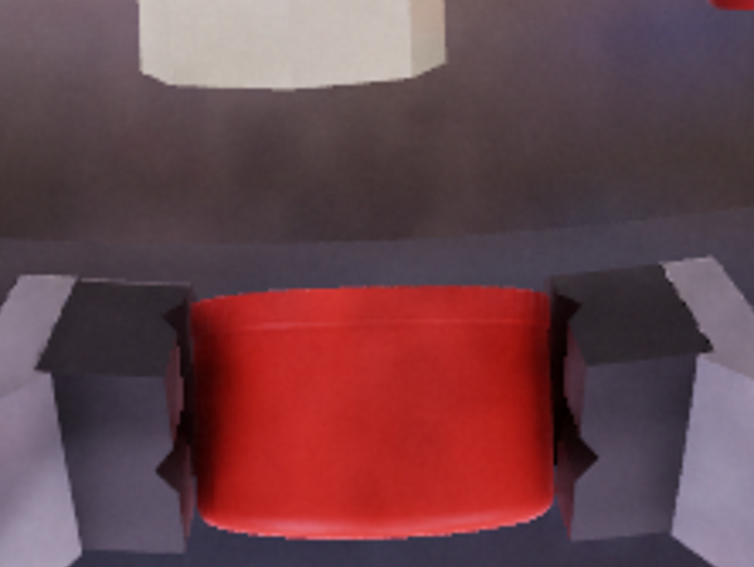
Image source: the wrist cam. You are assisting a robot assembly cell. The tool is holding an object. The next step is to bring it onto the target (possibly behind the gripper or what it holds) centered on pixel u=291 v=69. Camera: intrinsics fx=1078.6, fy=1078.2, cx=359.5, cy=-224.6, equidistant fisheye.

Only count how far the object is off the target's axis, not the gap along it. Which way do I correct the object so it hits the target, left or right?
left
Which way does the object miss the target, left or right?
right
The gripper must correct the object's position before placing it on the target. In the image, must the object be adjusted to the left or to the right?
To the left
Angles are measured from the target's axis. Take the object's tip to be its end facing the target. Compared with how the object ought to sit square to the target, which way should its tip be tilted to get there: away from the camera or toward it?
Toward it
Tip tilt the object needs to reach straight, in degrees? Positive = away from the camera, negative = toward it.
-26°
